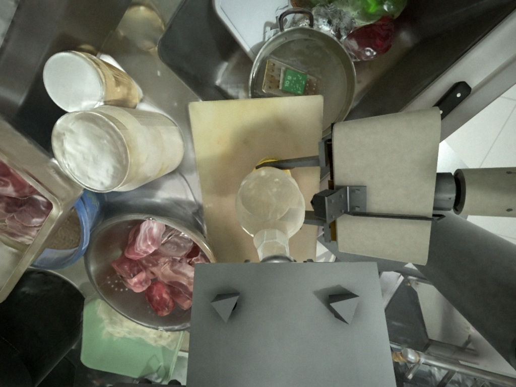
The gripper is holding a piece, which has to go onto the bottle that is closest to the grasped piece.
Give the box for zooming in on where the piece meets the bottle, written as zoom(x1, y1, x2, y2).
zoom(230, 210, 330, 310)
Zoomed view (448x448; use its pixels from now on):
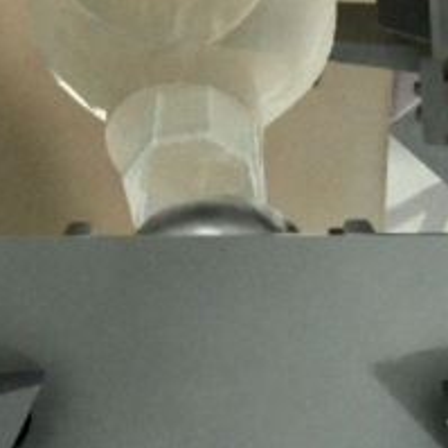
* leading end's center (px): [219, 289]
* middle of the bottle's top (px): [194, 194]
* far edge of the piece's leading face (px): [218, 381]
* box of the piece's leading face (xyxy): [116, 193, 323, 381]
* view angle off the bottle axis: 34°
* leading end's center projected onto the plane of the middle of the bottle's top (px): [218, 193]
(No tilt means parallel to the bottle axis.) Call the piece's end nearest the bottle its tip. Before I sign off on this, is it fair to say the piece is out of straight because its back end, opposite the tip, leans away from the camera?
No
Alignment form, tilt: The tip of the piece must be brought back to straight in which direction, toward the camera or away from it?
The tip must be brought back 7° toward the camera.
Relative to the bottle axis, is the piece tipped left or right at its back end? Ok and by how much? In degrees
1° right
